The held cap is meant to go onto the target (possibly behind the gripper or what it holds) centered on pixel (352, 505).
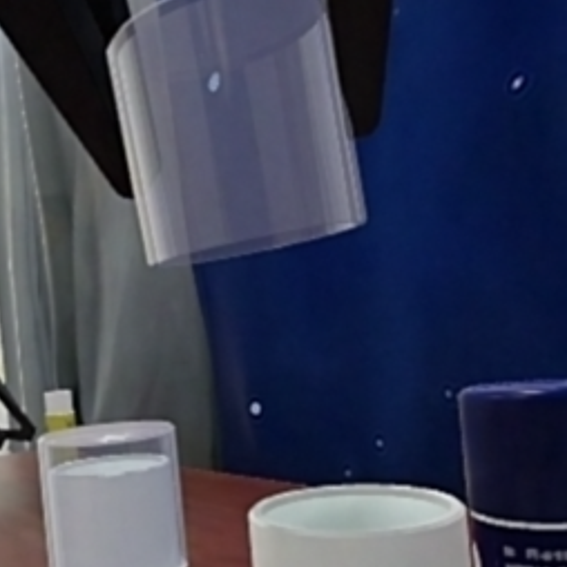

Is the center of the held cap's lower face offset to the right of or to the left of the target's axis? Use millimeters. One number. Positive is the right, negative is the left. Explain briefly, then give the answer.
Bottom at [254, 246], target at [352, 505]
Gap along the axis ≈ 30.0 mm
Pushed straight on, it lands at [279, 503]
Its miss has a component of 72.5 px to the left
Scale that way ≈ 9.12 px/mm
Offset = 72.5 / 9.12 = 7.9 mm
So: -7.9

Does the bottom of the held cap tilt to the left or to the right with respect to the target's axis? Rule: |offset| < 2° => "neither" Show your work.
Bottom at [254, 246]
20 mm back along its center line: [222, 71]
If it were straight, that would be at [238, 73]
The difference has a component of 13.9 px to the left
At about 8.88 px/mm, that's 13.9 / 8.88 = 1.6 mm
Its top leans asin(1.6 / 20) = 5° that way, so its bottom points to the right
So: Right

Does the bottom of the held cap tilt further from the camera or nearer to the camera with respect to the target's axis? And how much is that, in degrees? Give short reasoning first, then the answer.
If it were straight, the held cap would be seen about 99° from end-on
It's seen about 94° from end-on
Its top leans 99 - 94 = 5° nearer to the camera, so its bottom points further from the camera
So: 5° further

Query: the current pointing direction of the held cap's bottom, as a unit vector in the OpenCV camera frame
[0.19, 0.98, 0.08]

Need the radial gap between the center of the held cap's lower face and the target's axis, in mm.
8.4
